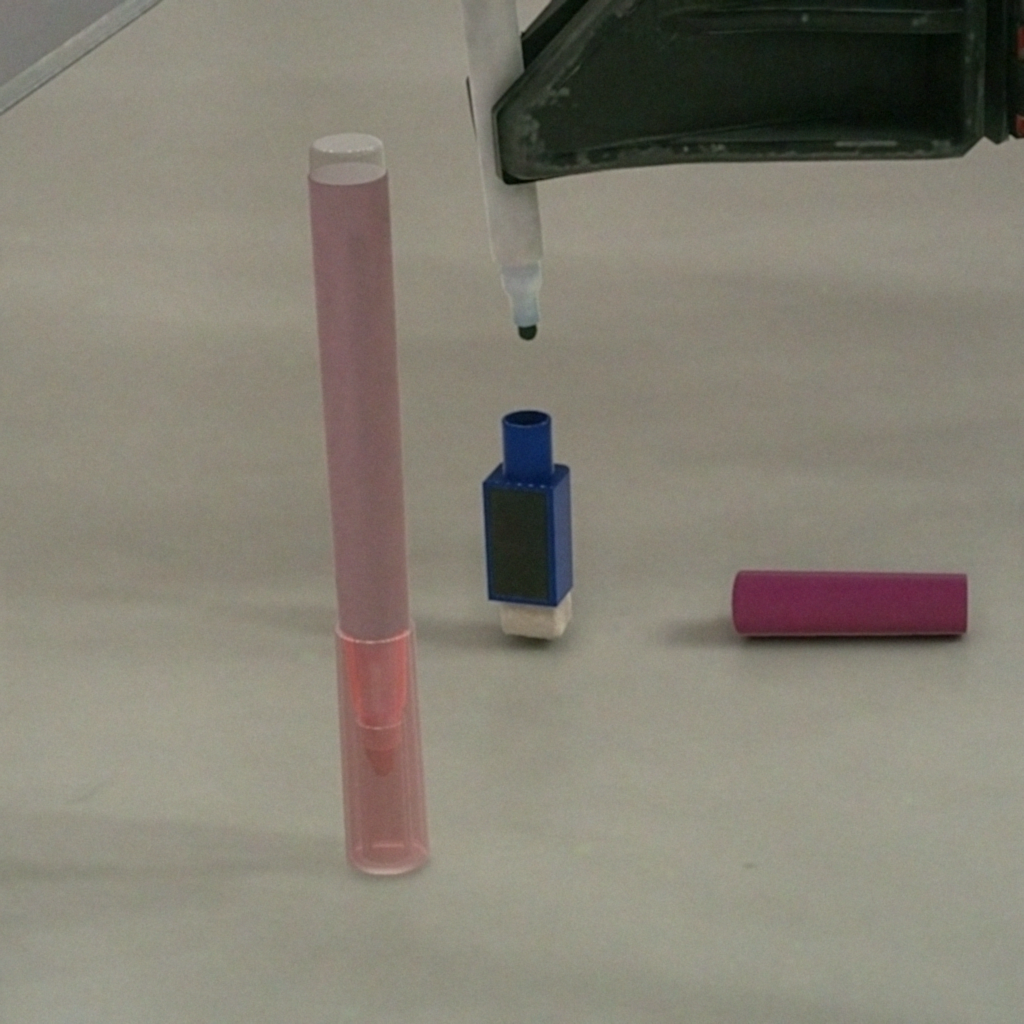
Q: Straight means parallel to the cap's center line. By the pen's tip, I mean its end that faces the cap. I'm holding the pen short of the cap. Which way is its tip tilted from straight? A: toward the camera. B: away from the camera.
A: B

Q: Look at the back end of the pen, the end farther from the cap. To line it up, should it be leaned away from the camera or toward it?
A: Away

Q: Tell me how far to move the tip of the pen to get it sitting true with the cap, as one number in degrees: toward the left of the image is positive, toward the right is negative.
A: 4°

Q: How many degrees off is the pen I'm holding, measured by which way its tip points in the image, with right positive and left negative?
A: 4°

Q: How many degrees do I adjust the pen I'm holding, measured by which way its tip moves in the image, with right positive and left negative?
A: -4°

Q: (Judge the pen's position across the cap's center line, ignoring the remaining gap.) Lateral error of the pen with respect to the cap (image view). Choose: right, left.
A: Right

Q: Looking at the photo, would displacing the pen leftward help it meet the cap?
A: Yes

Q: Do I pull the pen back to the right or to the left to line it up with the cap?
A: left

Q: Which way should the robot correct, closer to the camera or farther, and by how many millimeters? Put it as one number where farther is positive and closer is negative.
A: -2.7 mm

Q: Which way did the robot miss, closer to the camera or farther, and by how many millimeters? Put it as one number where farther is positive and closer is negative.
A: +2.7 mm

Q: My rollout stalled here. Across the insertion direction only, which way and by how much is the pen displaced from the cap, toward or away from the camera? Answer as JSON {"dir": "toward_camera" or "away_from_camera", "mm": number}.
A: {"dir": "away_from_camera", "mm": 2.7}
